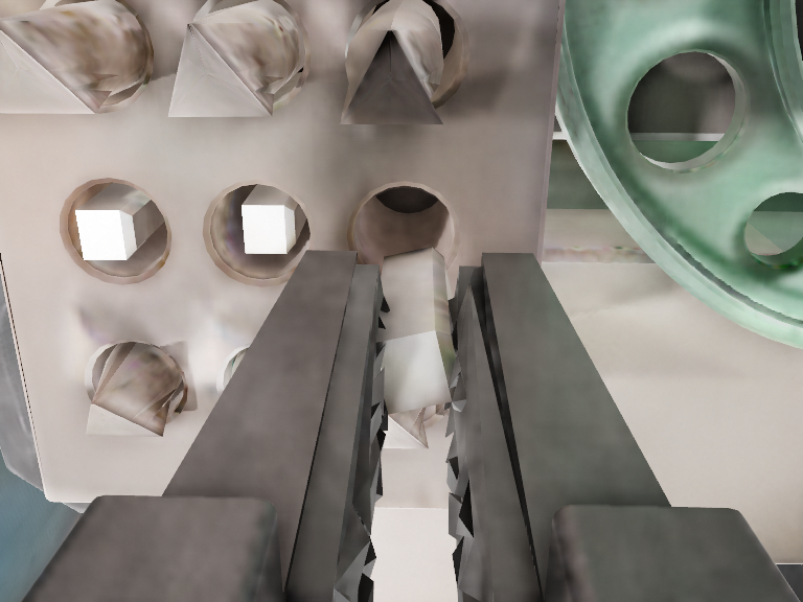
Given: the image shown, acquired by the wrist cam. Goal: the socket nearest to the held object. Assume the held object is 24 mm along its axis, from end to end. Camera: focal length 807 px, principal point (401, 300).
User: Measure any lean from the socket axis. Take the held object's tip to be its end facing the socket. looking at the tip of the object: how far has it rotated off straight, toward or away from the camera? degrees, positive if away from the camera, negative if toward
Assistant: +4°
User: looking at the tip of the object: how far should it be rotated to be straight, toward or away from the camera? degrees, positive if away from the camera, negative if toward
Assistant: -4°
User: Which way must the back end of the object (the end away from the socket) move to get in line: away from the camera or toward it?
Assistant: Away from the camera
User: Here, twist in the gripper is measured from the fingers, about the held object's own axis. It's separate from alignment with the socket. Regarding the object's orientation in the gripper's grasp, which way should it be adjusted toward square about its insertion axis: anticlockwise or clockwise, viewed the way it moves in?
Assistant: Clockwise
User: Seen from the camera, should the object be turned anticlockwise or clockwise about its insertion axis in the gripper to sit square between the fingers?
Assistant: Clockwise
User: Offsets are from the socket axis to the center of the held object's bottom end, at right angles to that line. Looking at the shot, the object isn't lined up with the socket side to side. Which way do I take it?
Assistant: Left
